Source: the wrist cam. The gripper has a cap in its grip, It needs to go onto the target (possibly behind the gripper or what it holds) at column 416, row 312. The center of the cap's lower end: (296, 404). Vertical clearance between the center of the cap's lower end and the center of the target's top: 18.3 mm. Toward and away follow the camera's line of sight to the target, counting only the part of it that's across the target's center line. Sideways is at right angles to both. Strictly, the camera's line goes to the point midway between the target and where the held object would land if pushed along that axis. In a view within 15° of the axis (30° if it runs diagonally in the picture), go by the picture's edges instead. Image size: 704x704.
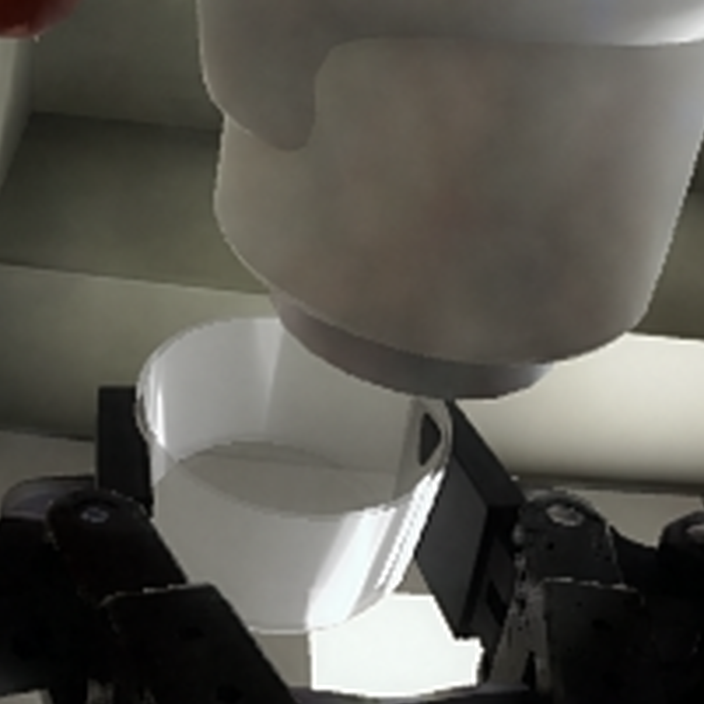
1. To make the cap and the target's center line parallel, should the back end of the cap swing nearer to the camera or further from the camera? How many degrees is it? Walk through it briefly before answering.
Leading end at (296, 404)
20 mm back along its center line: (275, 504)
If it were straight, that would be at (272, 508)
The difference has a component of 4.3 px further from the camera
At about 4.27 px/mm, that's 4.3 / 4.27 = 1.0 mm
Its back end leans asin(1.0 / 20) = 3° that way, so its leading end points nearer to the camera
=> 3 degrees nearer
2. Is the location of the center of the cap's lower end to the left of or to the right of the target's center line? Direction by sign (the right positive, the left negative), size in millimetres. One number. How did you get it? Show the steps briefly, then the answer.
Leading end at (296, 404), target at (416, 312)
Gap along the axis ≈ 18.3 mm
Pushed straight on, it lands at (320, 295)
Its miss has a component of 97.5 px to the left
Scale that way ≈ 7.4 px/mm
Offset = 97.5 / 7.4 = 13.2 mm
=> -13.2
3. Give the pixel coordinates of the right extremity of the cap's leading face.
(453, 440)
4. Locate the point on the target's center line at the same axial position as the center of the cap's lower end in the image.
(386, 420)
